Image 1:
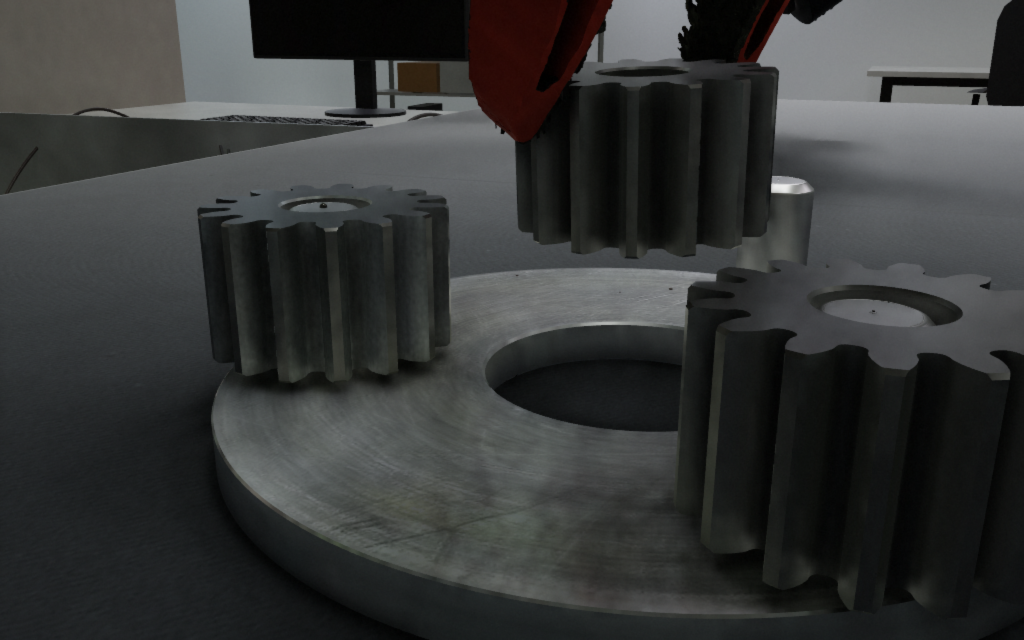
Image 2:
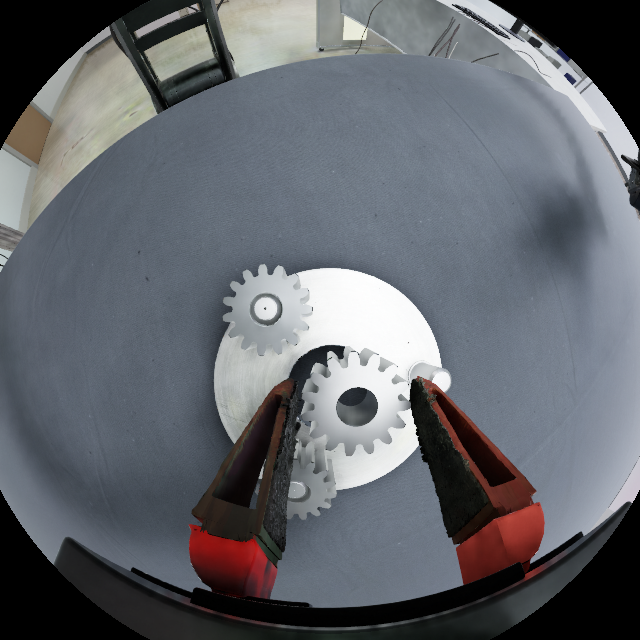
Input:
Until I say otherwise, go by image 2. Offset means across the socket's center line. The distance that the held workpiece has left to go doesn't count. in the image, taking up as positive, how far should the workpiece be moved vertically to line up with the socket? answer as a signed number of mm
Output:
-5 mm
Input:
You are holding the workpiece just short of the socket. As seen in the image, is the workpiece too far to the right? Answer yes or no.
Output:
Yes
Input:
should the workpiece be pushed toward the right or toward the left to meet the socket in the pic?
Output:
toward the left
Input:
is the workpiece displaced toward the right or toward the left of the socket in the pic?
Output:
toward the right
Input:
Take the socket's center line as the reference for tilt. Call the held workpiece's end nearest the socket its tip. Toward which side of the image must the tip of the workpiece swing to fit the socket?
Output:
Left
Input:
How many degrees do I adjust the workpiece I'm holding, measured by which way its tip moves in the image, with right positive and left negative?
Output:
-3.8°
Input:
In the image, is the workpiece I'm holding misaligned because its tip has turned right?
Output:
Yes
